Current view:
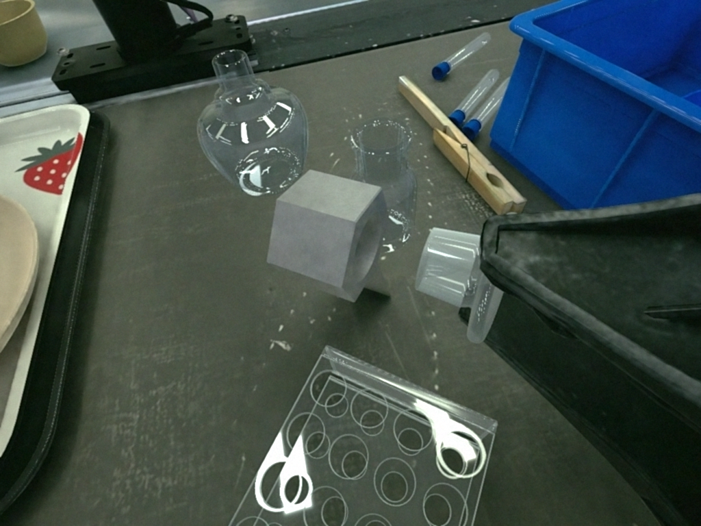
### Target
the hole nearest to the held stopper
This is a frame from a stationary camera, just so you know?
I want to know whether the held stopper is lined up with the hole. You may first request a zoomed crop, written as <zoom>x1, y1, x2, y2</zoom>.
<zoom>230, 70, 530, 370</zoom>
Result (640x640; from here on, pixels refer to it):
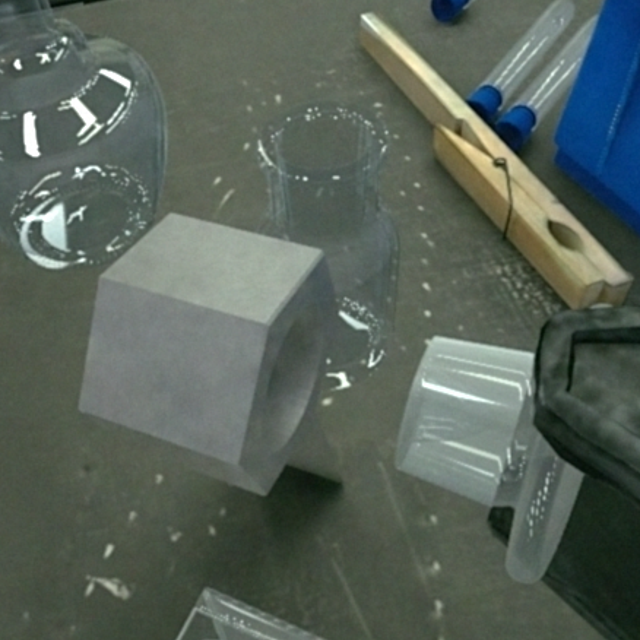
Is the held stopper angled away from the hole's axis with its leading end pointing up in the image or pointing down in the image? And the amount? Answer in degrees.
1° down
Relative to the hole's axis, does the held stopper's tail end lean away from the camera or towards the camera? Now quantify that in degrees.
0°
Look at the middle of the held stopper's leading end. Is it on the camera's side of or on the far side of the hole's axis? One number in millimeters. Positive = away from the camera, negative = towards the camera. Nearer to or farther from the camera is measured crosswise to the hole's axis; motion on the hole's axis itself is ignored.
-18.7
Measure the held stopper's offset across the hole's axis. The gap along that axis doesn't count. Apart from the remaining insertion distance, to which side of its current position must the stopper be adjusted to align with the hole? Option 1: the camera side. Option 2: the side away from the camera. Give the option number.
2
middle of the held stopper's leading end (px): (416, 402)
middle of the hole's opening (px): (294, 379)
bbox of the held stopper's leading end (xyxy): [394, 335, 438, 469]
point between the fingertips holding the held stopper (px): (519, 510)
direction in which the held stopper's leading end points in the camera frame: [-0.91, -0.28, 0.32]
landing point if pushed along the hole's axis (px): (265, 357)
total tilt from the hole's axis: 1°
